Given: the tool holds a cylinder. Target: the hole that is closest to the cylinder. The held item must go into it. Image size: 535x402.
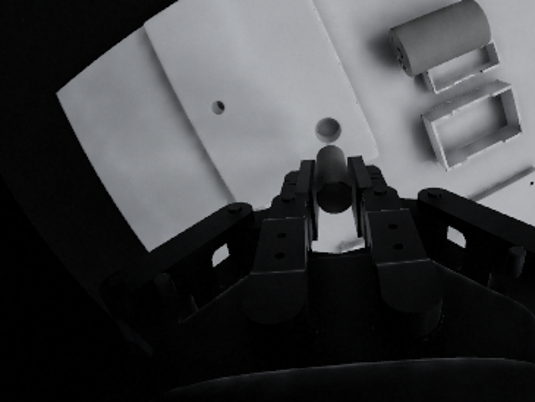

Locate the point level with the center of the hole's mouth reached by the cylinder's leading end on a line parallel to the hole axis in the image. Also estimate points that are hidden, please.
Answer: (328, 141)
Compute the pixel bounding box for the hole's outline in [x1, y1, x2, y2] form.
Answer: [314, 117, 340, 142]
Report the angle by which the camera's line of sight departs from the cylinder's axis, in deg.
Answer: 20°
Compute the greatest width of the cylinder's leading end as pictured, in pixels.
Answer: 28 px
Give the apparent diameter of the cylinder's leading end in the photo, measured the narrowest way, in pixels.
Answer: 26 px
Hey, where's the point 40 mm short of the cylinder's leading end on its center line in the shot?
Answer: (334, 189)
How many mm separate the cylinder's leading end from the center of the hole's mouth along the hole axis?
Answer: Hard to tell from this far: about 20 to 42 mm. A closer look would help.
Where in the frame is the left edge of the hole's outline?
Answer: (314, 132)
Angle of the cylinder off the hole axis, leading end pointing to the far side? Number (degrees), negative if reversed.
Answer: 1
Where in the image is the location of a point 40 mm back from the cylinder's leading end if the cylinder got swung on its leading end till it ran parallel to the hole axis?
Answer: (334, 189)
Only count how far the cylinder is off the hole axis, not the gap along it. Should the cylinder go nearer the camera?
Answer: Yes
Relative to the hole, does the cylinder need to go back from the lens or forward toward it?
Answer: Forward toward the lens, 7.4 mm.
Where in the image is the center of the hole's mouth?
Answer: (327, 130)
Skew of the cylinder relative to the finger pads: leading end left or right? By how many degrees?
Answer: Left, 1°
